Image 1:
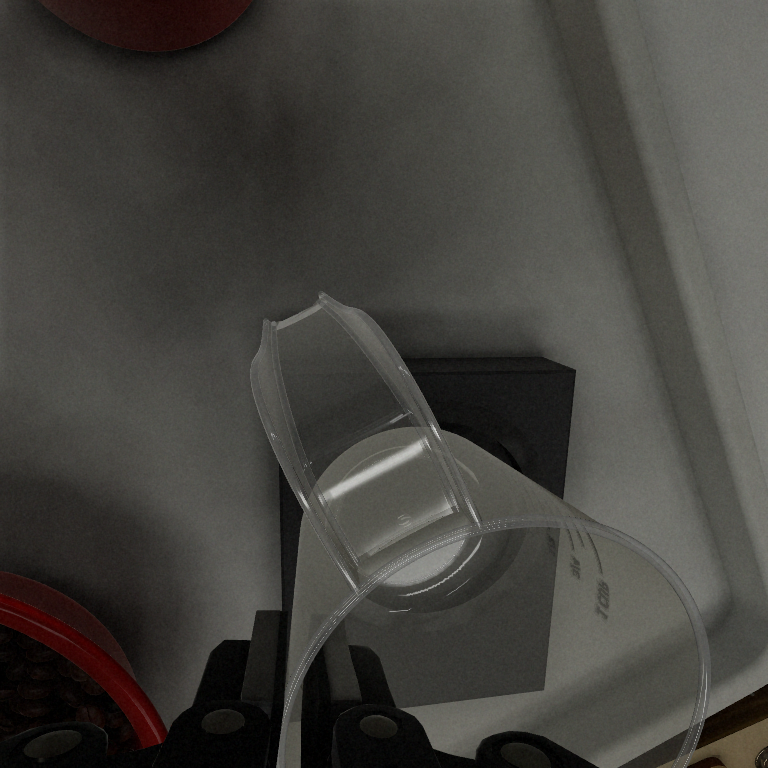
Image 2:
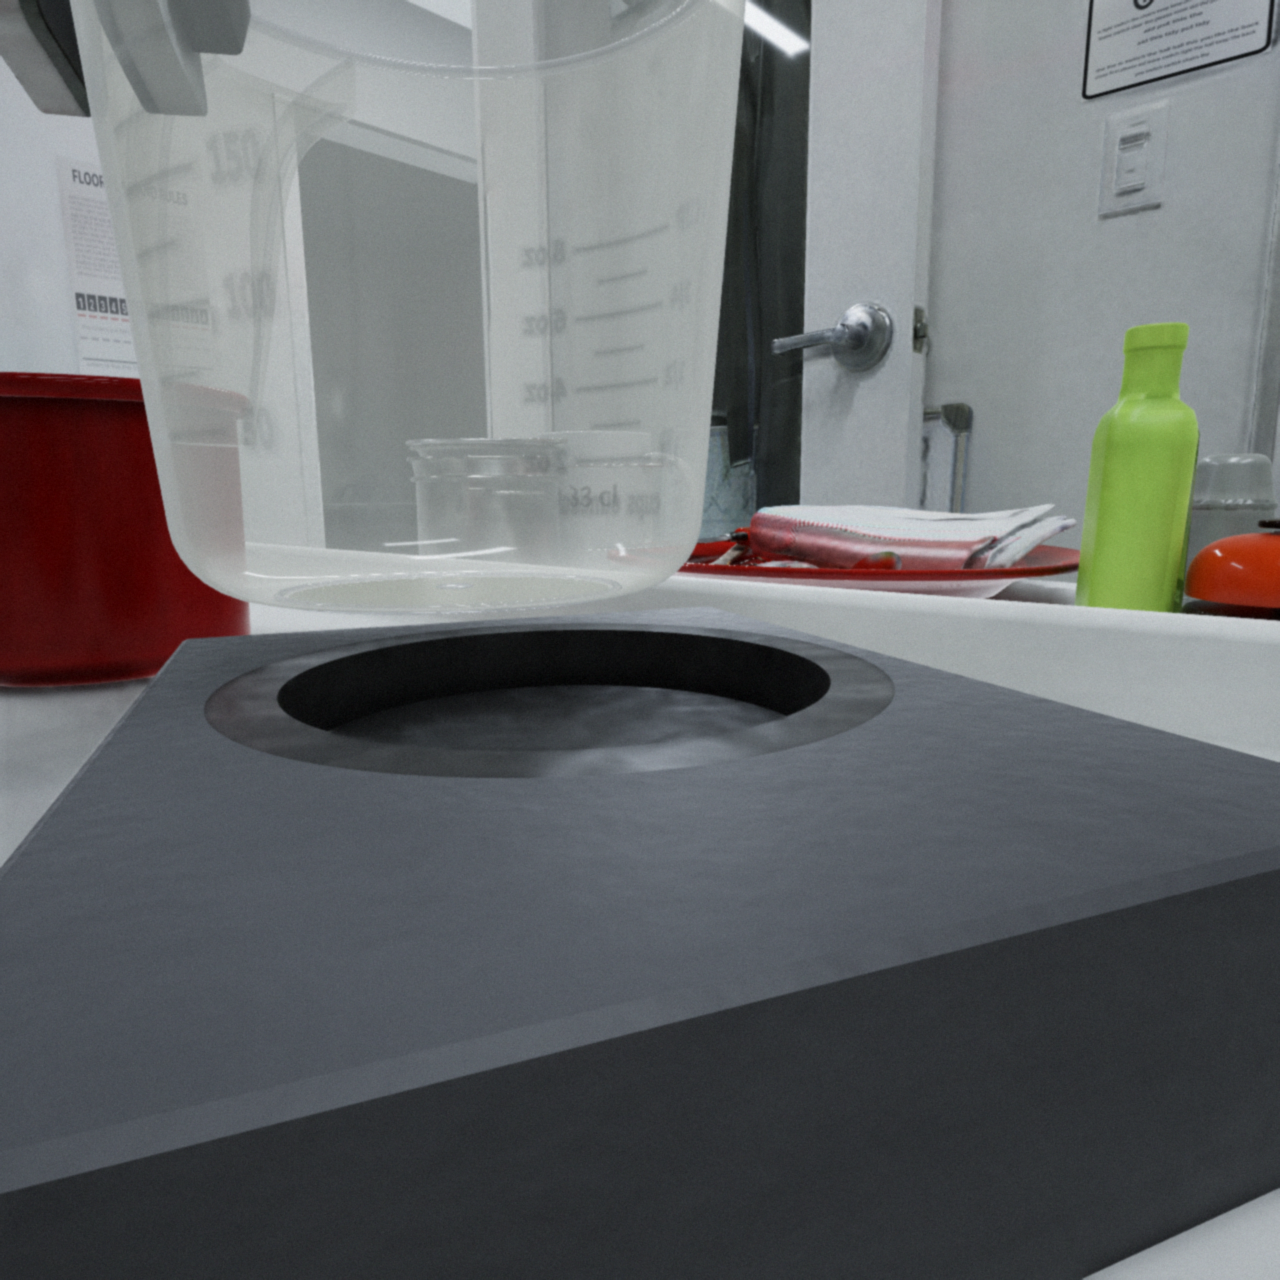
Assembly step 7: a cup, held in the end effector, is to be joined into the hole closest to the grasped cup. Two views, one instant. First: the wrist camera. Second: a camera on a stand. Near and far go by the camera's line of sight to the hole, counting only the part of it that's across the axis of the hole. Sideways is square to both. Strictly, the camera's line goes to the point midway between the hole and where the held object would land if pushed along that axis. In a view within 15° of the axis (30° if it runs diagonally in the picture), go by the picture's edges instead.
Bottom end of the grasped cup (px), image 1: (403, 519)
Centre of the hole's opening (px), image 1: (432, 521)
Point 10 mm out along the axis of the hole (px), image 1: (440, 535)
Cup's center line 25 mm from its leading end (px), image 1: (423, 558)
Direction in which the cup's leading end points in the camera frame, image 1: [-0.18, -0.21, 0.96]
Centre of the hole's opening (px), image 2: (561, 671)
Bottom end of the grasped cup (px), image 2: (455, 593)
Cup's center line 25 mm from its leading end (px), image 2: (447, 408)
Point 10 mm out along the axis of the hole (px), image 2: (560, 600)
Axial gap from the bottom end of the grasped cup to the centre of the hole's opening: 11 mm
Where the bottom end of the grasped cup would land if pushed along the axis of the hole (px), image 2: (458, 669)
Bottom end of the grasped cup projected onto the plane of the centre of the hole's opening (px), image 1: (397, 504)

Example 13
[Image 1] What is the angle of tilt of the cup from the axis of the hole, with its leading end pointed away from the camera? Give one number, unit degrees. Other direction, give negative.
1

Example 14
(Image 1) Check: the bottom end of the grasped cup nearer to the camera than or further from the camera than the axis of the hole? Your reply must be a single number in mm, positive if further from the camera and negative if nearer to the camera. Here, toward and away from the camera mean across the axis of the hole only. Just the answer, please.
-12

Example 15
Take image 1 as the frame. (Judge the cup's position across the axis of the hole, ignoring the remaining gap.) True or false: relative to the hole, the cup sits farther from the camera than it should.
False

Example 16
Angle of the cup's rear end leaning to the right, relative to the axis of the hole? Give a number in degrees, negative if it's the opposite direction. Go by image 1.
1

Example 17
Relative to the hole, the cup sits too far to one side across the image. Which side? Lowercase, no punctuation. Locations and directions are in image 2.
left
